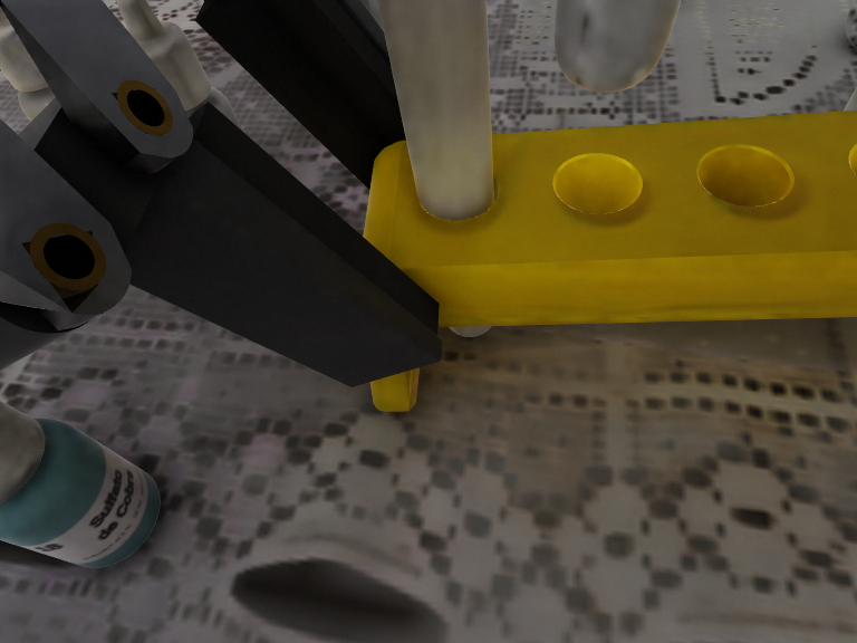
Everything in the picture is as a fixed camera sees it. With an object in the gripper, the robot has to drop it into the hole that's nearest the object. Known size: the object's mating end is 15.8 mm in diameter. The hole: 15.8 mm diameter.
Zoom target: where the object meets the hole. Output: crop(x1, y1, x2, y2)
crop(380, 0, 750, 370)
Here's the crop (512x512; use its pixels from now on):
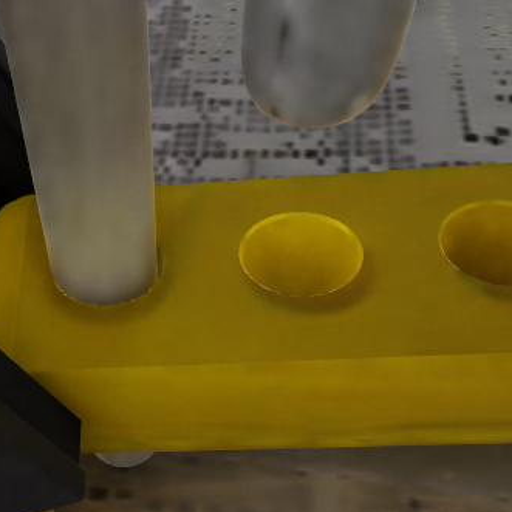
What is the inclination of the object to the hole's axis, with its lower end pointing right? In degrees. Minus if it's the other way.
-3
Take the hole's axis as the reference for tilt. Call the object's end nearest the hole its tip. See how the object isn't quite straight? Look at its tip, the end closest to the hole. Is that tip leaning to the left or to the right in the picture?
Left
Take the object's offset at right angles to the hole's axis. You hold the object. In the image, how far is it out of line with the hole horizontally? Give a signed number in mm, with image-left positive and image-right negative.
+1.9 mm
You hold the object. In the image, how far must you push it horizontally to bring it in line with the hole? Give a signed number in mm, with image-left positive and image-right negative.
-1.9 mm
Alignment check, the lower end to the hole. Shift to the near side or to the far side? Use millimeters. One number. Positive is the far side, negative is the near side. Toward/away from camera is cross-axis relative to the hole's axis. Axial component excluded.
6.3
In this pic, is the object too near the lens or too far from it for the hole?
Too near
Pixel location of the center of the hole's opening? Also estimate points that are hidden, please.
[300, 252]
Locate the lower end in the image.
[307, 99]
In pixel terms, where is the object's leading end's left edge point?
[246, 93]
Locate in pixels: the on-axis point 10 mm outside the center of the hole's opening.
[309, 194]
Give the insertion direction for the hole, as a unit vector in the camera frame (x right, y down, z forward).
[0.12, 0.55, 0.82]
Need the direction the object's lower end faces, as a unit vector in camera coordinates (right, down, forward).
[0.07, 0.54, 0.84]
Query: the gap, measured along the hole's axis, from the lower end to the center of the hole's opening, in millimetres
27.7 mm
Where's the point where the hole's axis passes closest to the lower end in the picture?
[331, 66]
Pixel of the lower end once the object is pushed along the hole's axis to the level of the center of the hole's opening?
[280, 283]
